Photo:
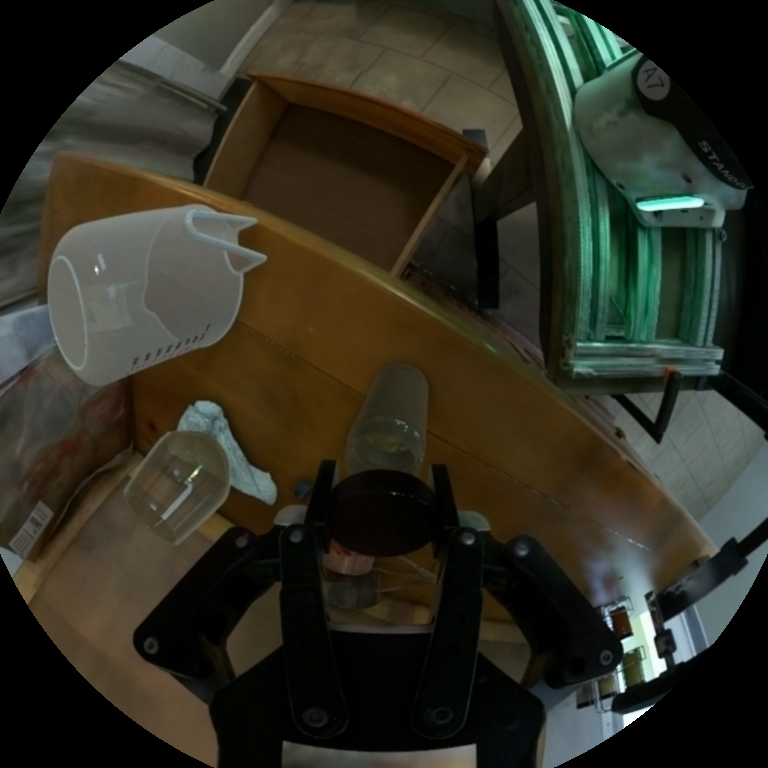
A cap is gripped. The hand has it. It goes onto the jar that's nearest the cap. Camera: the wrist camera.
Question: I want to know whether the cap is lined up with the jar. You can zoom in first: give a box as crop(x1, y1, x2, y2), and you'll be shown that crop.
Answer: crop(290, 380, 460, 550)
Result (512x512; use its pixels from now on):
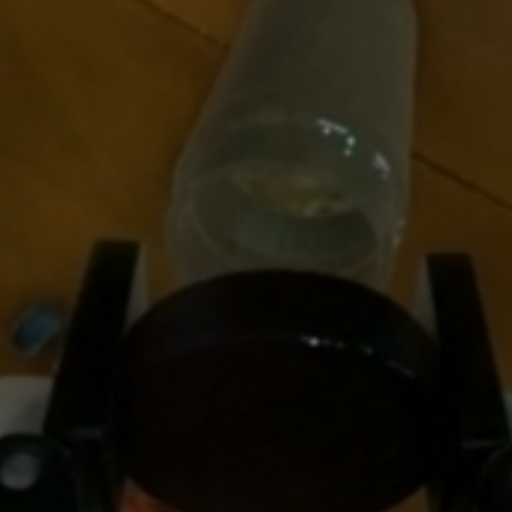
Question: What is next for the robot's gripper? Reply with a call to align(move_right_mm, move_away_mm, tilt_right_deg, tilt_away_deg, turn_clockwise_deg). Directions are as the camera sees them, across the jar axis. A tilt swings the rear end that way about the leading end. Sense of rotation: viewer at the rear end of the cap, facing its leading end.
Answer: align(-4.5, 2.7, -8, 1, 0)
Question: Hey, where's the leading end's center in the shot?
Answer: (278, 383)
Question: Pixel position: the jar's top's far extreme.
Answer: (260, 331)
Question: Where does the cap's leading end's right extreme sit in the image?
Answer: (433, 397)
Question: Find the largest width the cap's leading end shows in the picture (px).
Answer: 320 px
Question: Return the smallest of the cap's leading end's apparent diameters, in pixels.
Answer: 205 px
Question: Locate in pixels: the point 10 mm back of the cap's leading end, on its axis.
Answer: (277, 440)
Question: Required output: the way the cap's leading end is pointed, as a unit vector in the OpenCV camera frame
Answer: [0.01, -0.43, 0.90]
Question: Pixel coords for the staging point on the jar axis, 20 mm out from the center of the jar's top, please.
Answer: (255, 341)
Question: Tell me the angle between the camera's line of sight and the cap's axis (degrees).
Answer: 50°
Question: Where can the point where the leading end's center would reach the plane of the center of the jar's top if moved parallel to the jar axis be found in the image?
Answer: (306, 248)
